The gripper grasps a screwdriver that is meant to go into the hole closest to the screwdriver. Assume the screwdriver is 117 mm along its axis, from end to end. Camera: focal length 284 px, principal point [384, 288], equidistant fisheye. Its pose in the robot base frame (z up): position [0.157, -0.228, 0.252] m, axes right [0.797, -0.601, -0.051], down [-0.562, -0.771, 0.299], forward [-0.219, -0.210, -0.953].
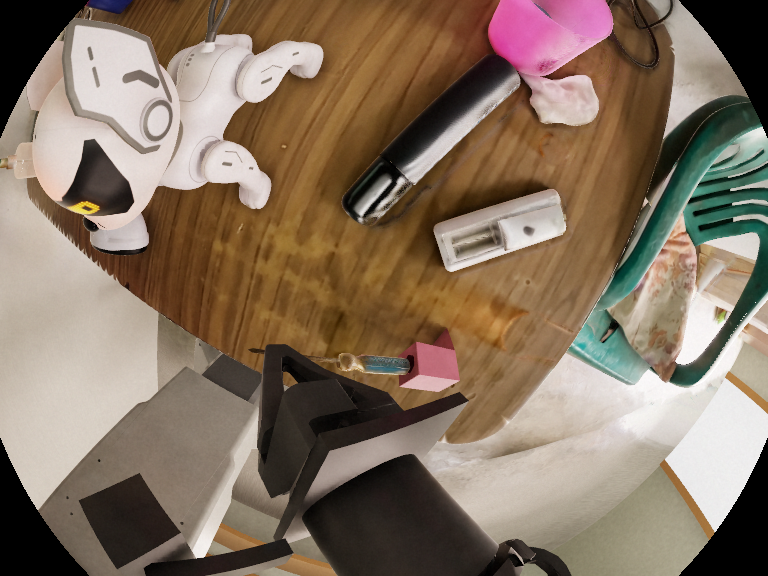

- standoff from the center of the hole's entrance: 1.5 mm
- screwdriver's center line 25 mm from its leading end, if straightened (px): [377, 360]

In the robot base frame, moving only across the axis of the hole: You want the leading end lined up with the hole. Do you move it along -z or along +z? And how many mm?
1.4 mm -z

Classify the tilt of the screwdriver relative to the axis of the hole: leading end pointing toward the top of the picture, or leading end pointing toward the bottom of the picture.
up

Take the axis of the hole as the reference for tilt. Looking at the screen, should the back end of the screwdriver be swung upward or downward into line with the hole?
upward

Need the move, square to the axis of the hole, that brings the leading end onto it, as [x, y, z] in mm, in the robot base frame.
[1.1, 1.2, -1.4]
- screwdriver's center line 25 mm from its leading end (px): [378, 364]

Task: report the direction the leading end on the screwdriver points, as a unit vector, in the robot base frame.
[0.46, -0.77, -0.45]
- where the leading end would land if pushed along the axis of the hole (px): [408, 366]
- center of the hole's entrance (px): [408, 364]
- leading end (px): [407, 366]
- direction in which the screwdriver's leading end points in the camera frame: [0.85, 0.20, 0.49]

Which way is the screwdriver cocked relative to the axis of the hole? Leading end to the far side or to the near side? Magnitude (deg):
6° to the far side

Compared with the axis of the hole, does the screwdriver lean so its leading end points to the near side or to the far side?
far side
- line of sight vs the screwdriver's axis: 53°
